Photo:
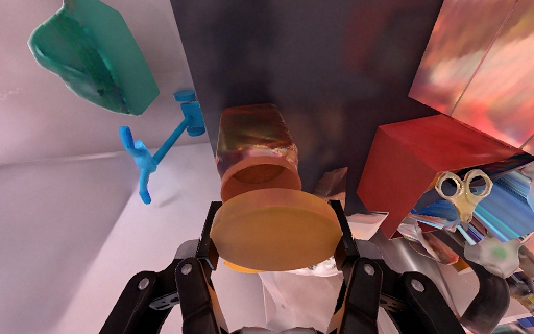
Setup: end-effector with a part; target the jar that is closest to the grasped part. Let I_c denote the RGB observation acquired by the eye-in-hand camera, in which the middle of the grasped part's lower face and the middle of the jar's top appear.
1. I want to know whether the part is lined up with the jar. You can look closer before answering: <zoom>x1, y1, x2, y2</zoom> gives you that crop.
<zoom>120, 64, 390, 334</zoom>
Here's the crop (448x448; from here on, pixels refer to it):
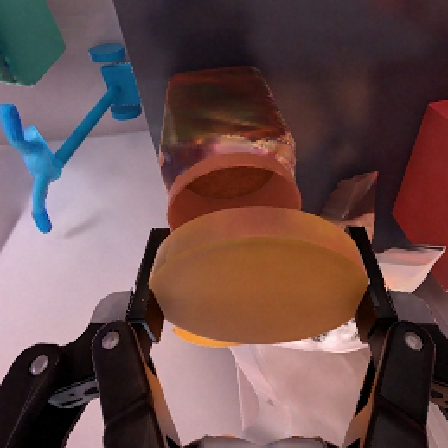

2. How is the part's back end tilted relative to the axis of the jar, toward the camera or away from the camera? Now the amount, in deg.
toward, 2°

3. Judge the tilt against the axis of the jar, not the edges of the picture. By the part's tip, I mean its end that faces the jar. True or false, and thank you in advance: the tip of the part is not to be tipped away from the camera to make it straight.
True

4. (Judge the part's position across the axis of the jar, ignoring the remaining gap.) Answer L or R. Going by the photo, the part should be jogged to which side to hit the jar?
L

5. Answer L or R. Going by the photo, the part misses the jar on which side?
R

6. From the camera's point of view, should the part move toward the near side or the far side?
Toward the far side.

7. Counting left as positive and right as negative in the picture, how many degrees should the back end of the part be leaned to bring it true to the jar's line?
-9°

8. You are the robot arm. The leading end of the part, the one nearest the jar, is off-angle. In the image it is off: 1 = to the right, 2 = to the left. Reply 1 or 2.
1

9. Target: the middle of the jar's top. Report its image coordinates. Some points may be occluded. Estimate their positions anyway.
(235, 215)

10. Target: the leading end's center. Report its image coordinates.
(257, 275)

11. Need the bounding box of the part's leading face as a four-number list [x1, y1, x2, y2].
[155, 206, 361, 319]

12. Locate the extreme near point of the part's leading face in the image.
(247, 206)

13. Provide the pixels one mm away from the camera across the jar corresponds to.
1.2

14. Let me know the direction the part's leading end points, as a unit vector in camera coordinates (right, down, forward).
[0.01, -0.64, 0.77]

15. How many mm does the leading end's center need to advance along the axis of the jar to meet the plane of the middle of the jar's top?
46.5 mm

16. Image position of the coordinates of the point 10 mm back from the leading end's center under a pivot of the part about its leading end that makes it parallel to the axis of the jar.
(261, 300)

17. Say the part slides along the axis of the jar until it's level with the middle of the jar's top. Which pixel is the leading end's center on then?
(241, 191)

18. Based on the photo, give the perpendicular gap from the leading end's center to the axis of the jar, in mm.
18.3 mm
